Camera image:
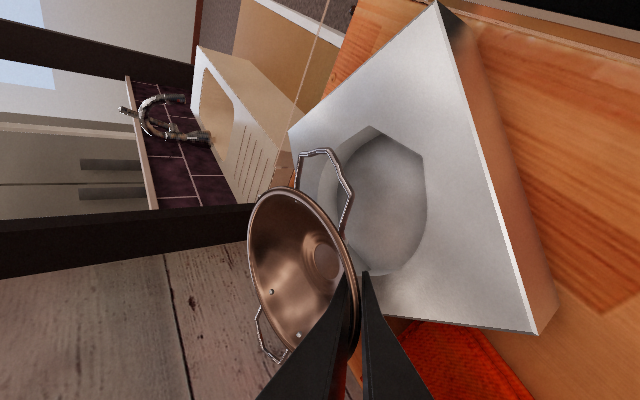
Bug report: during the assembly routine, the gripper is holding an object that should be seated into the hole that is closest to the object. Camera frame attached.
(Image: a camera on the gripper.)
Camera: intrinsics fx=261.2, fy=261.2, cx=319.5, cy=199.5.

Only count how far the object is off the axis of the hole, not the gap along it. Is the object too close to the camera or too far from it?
Too far
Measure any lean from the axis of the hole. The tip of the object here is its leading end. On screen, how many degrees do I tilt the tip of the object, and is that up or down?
5°, down
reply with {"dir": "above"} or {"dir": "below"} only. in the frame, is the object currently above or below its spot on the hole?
{"dir": "below"}
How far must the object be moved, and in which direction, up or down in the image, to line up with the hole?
29.8 mm up
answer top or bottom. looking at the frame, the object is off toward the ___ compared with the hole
bottom
